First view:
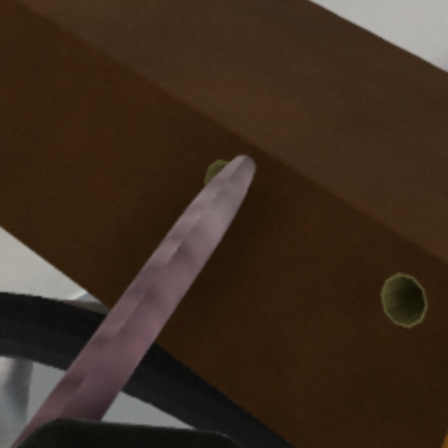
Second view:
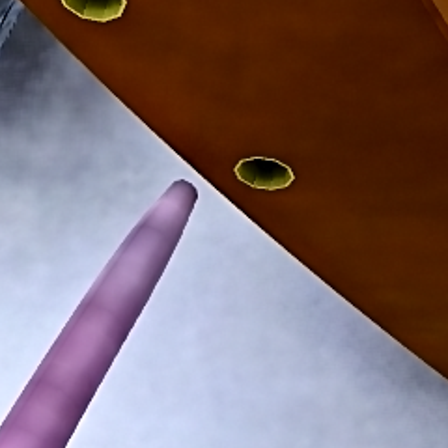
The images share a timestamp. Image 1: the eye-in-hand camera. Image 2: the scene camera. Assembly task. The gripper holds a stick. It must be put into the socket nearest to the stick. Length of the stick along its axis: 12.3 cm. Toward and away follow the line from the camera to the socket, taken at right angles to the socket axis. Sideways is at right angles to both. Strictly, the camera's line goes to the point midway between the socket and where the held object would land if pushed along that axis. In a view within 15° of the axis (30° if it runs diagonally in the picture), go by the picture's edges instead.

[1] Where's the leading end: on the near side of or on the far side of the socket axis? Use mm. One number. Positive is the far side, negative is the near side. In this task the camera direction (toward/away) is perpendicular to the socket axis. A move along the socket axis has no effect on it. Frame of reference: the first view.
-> -6.8
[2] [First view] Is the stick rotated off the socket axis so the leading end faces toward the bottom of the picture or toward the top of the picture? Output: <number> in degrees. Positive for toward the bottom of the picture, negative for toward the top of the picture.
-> -19
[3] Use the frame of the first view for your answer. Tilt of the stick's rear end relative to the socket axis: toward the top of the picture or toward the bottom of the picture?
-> down
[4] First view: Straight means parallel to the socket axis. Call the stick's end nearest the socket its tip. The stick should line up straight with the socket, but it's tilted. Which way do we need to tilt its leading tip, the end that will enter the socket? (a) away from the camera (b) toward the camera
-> b
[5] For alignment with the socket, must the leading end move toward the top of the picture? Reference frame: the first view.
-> no
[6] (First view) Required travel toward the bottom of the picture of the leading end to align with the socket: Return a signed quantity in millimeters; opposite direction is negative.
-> 1.4
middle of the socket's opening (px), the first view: (223, 185)
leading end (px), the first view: (243, 166)
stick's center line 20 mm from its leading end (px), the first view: (184, 252)
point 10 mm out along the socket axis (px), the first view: (159, 200)
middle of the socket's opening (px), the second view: (264, 173)
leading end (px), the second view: (184, 192)
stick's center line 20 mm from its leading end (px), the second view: (93, 335)
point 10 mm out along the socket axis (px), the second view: (253, 272)
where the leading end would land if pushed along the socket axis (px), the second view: (190, 157)
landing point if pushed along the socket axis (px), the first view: (266, 161)
